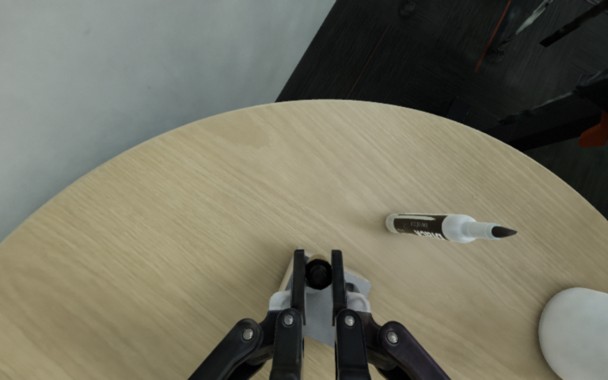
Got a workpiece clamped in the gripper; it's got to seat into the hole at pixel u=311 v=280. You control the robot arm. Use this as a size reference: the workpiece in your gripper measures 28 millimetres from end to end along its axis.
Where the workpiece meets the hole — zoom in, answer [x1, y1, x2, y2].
[260, 210, 360, 310]
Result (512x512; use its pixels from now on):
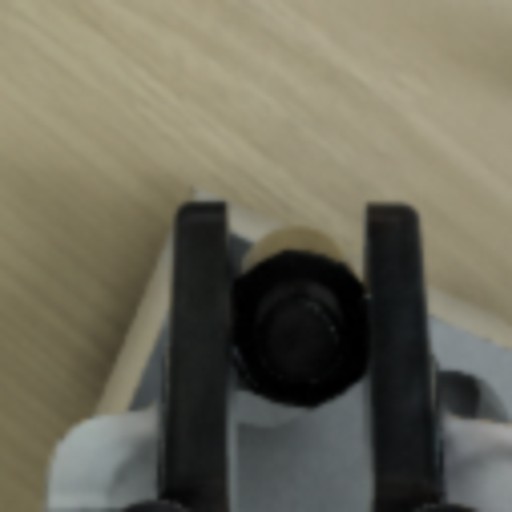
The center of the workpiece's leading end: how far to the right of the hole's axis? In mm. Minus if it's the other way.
2.8
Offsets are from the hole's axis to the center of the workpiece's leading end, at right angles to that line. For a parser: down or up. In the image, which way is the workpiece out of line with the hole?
up
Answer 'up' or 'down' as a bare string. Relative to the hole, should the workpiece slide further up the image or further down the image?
down
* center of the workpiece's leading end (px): x=297, y=286
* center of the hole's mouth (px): x=264, y=359
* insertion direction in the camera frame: [-0.09, 0.10, 0.99]
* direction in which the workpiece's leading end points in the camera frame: [0.04, 0.09, 0.99]
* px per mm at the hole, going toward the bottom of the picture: 7.0
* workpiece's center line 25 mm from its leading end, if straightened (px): x=327, y=332
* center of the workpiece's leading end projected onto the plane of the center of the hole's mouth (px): x=282, y=265
